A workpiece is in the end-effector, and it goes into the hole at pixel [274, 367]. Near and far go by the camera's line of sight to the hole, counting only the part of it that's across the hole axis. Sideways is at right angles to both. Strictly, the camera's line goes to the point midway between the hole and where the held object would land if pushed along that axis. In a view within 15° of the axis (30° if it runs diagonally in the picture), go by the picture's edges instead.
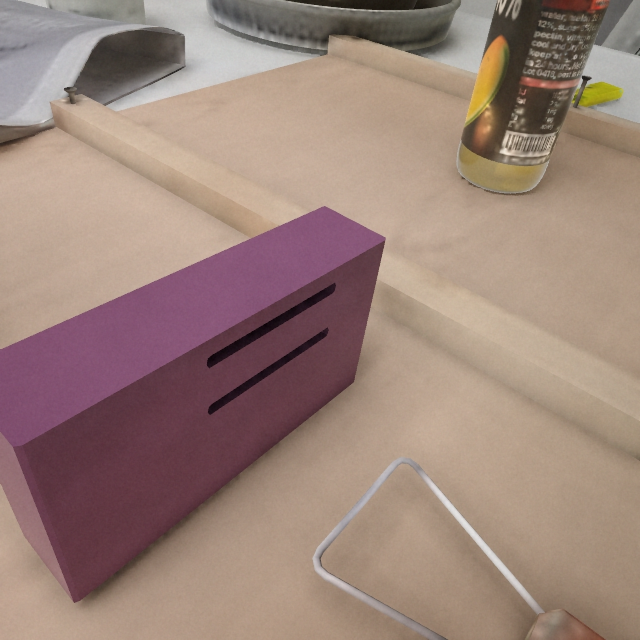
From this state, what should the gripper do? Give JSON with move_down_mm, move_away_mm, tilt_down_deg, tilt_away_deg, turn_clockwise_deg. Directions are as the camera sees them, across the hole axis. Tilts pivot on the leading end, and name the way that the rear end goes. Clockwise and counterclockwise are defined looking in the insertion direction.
{"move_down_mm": -14.2, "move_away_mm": -18.6, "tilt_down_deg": 2, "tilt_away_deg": -3, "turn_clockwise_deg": 1}

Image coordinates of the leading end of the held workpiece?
(357, 501)

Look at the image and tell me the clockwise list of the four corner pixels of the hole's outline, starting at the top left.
(207, 406), (329, 326), (327, 335), (207, 416)

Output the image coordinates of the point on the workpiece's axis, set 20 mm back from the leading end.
(421, 551)

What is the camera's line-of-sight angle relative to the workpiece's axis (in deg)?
79

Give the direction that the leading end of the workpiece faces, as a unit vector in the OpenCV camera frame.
[-0.77, -0.48, 0.41]

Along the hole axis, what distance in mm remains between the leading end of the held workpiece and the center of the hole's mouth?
34 mm

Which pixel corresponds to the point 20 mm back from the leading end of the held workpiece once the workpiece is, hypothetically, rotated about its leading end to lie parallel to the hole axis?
(420, 553)

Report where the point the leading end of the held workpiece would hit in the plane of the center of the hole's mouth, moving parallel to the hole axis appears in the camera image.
(265, 426)

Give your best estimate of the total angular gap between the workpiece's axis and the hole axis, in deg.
3
